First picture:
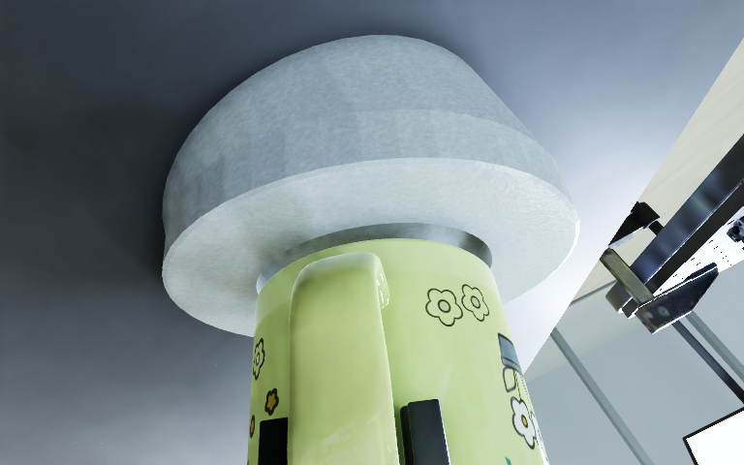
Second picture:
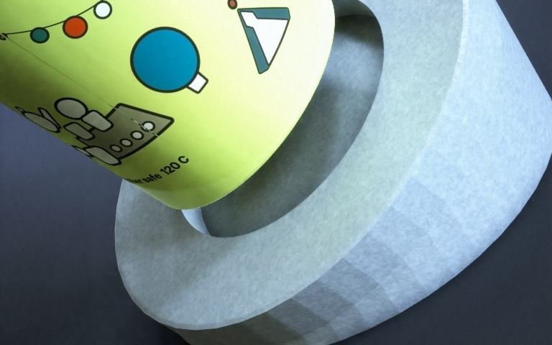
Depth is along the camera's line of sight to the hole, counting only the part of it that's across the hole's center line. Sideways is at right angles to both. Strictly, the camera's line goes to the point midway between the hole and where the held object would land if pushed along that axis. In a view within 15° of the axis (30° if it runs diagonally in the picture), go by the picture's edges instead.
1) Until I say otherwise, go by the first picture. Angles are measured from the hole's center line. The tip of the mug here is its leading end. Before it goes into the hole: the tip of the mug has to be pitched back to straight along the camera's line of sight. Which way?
Toward the lens

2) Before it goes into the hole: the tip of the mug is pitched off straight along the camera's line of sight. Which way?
Away from the lens

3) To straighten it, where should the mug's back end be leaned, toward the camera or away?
It should be leaned away from the camera.

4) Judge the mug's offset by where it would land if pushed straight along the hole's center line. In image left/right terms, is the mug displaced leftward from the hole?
Yes

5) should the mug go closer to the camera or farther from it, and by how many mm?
farther from the camera, 5.9 mm

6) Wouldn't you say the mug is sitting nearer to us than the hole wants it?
Yes
